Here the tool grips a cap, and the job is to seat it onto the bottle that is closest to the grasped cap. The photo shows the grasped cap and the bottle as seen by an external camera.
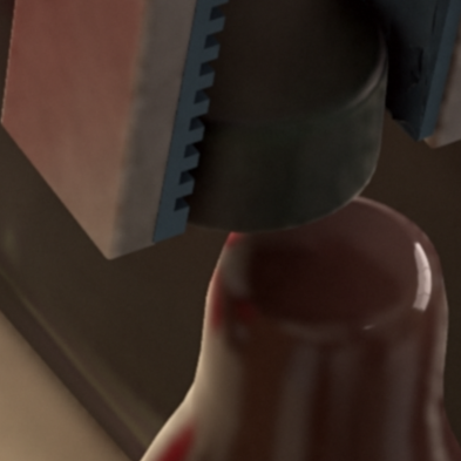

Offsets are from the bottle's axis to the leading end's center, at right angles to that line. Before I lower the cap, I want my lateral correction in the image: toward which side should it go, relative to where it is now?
The right.
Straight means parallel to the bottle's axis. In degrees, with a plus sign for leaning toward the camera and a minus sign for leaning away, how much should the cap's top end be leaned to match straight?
+5.0°
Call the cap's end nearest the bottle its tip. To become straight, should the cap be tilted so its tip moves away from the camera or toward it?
It should be tilted so its tip moves away from the camera.
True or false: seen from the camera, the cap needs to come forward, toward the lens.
True
